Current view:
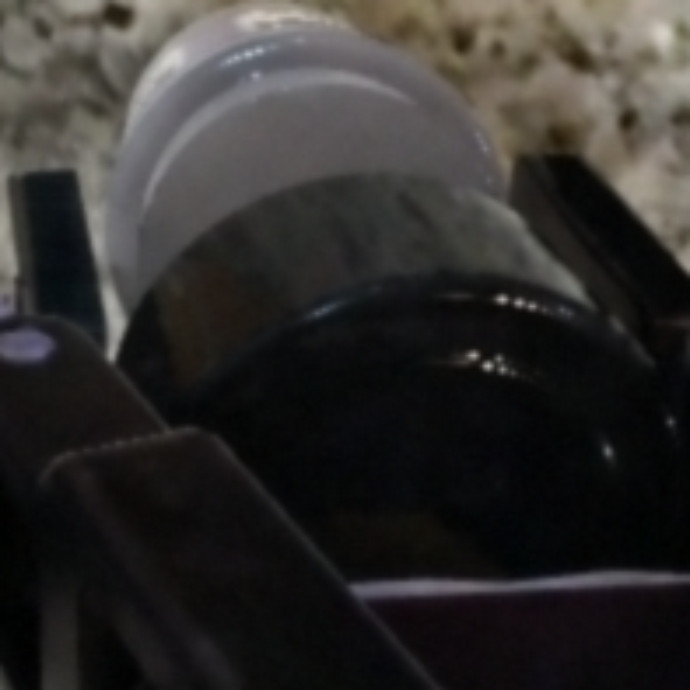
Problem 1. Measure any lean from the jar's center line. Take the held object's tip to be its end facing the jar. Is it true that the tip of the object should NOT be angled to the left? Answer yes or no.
yes
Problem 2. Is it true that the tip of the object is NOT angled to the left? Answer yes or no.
no
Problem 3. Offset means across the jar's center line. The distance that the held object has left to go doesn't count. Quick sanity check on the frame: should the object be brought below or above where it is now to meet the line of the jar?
Above
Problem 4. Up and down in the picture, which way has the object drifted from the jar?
Down
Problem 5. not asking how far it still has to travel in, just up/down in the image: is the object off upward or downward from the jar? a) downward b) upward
a
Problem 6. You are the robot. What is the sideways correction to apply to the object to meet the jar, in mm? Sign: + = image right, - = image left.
-0.7 mm
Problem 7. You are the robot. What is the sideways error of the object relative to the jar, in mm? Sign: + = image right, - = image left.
+0.7 mm
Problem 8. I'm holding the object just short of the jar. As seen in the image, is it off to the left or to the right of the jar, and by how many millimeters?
To the right, 0.7 mm
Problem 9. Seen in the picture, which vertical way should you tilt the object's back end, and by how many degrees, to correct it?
Up, 13°
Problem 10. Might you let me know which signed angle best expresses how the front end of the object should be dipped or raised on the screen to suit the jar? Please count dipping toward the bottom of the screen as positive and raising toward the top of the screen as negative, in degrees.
+13°
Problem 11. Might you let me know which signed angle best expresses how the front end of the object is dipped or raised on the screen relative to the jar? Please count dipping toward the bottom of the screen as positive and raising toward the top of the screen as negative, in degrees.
-13°
